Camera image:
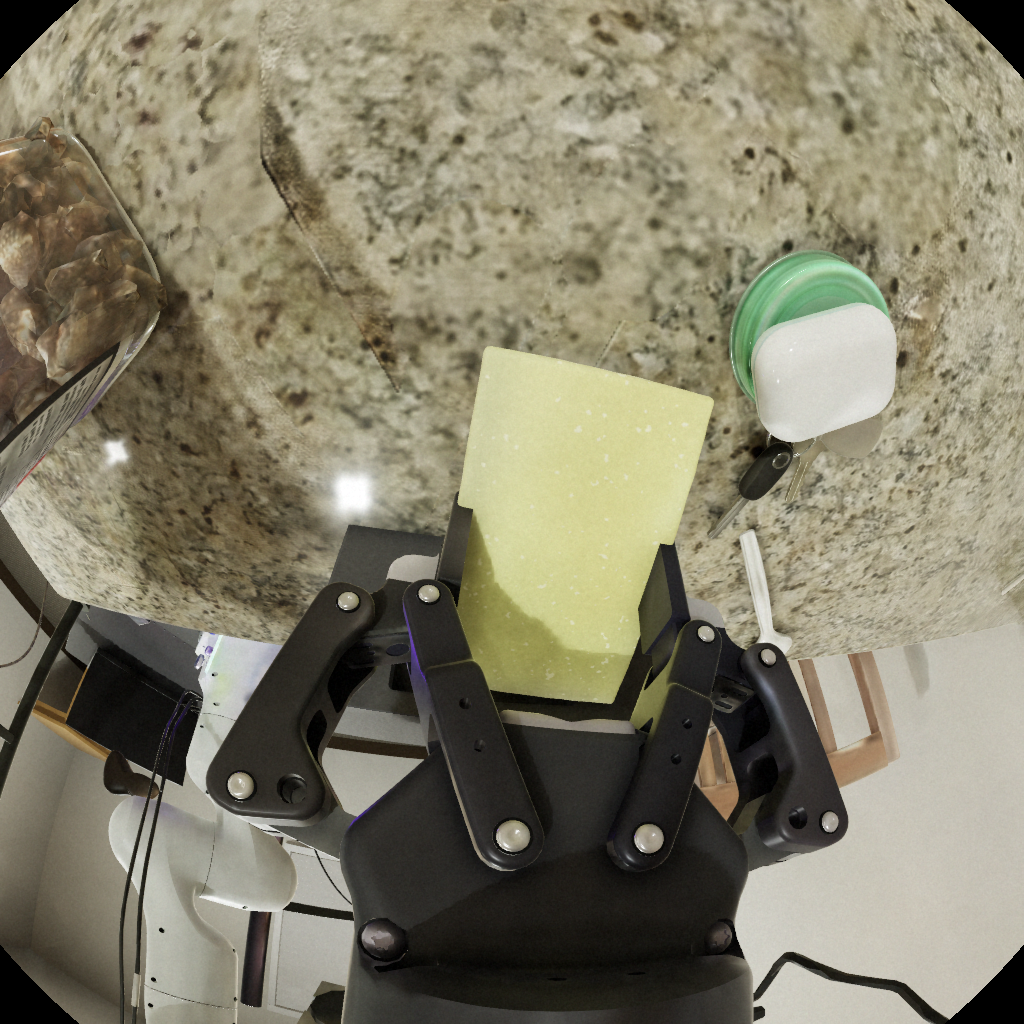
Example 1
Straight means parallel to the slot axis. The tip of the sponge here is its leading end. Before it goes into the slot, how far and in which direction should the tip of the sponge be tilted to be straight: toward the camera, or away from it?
22° away from the camera

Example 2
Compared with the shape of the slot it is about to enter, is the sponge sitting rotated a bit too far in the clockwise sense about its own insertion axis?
Yes

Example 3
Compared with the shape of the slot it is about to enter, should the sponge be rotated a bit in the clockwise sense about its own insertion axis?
No

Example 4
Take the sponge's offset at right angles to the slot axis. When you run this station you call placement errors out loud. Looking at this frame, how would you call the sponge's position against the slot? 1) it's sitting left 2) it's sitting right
2

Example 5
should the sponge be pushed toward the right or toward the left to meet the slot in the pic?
toward the left

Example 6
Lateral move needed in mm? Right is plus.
-15.1 mm
